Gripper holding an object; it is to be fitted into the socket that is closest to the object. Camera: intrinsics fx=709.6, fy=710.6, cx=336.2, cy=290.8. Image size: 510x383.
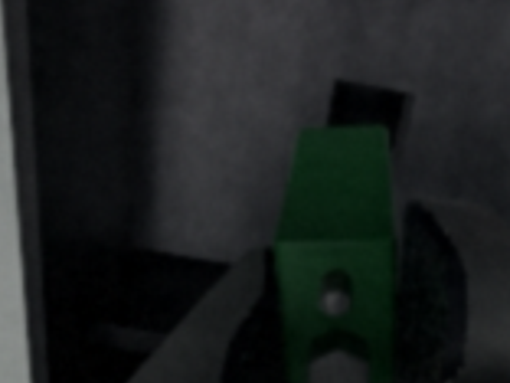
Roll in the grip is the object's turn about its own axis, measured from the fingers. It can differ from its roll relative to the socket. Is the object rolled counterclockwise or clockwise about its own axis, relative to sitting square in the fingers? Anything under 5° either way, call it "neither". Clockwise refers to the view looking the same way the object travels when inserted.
neither
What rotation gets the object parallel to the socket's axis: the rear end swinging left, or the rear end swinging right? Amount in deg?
Left, 0.6°
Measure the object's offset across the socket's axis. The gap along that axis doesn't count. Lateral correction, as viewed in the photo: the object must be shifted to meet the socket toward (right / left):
Right
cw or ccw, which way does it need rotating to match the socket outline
cw
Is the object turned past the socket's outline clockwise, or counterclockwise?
counterclockwise
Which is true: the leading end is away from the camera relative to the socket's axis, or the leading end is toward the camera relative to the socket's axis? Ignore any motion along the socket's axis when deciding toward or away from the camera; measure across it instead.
Toward
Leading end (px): [344, 190]
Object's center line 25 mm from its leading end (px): [342, 245]
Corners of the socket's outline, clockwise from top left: [334, 77], [416, 93], [389, 207], [314, 193]
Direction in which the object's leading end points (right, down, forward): [0.03, -0.54, 0.84]
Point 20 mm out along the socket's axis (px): [362, 176]
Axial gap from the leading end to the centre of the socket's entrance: 34.5 mm
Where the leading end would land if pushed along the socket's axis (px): [349, 135]
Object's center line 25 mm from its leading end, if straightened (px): [340, 245]
